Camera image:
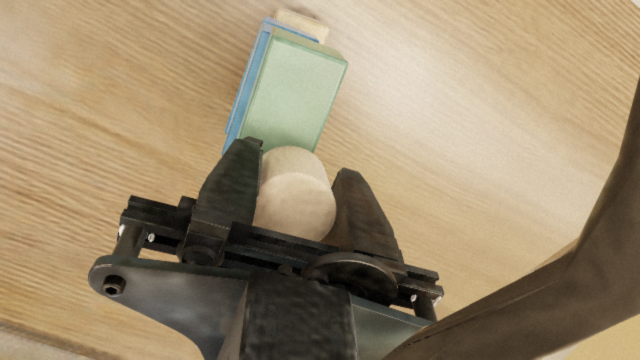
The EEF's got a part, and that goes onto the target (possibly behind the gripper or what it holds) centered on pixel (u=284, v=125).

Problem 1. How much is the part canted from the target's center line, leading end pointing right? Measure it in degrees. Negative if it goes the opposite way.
-2
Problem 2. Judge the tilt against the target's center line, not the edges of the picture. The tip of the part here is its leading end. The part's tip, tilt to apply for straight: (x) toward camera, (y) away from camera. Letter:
x
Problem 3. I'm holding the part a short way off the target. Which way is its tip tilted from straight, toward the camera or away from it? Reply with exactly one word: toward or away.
away
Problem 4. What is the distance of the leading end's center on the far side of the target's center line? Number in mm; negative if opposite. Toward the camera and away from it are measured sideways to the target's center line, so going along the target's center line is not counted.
23
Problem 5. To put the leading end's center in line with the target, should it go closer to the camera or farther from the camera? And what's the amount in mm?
23 mm closer
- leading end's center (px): [288, 180]
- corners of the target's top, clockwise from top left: [272, 33], [350, 63], [294, 202], [224, 182]
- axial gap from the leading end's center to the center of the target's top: 2 mm
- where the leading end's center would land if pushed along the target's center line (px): [288, 179]
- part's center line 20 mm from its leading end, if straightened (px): [290, 203]
